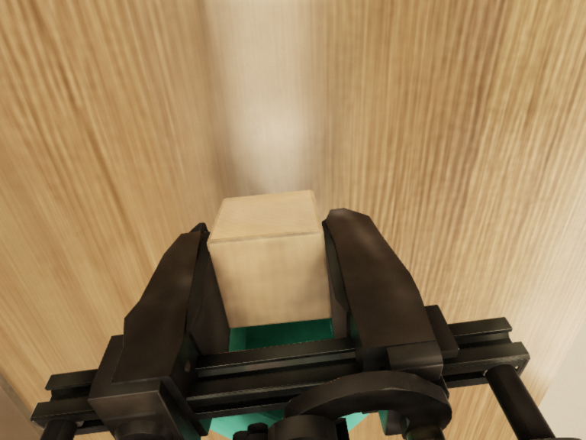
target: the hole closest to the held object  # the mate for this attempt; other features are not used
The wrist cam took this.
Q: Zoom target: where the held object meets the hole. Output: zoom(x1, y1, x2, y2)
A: zoom(150, 150, 390, 390)
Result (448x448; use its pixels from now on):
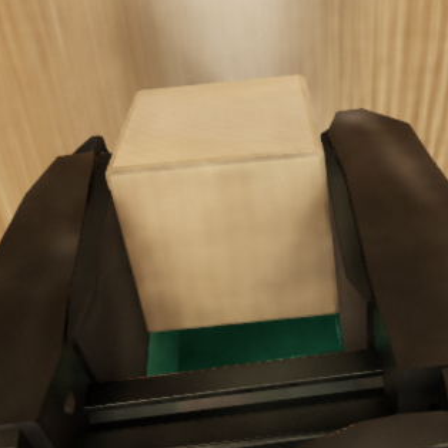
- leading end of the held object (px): (243, 268)
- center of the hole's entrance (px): (239, 294)
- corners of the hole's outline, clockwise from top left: (158, 252), (317, 224), (341, 347), (141, 381)
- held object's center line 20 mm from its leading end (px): (228, 168)
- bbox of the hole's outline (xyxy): [141, 224, 341, 381]
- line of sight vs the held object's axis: 54 degrees
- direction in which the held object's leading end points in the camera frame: [0.11, 0.91, 0.41]
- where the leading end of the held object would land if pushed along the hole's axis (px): (248, 286)
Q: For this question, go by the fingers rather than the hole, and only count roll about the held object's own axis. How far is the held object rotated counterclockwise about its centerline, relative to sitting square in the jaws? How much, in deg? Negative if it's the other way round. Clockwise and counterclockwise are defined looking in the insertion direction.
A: -1
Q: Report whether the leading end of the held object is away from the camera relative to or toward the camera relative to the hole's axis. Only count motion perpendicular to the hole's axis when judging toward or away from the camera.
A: away
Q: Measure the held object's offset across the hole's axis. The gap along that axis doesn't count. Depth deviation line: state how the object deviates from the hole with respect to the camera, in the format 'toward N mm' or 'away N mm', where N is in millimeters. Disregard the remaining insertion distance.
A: away 1.3 mm
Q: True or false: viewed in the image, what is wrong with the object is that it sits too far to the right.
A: True
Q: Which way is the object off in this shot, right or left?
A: It's off to the right.
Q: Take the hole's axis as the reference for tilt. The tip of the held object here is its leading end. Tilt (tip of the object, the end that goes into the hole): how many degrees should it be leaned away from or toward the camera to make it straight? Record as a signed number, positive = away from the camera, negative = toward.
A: 6°
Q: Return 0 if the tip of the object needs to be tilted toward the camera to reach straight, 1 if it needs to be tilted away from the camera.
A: 1
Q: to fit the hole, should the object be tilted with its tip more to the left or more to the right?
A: right
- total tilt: 8 degrees
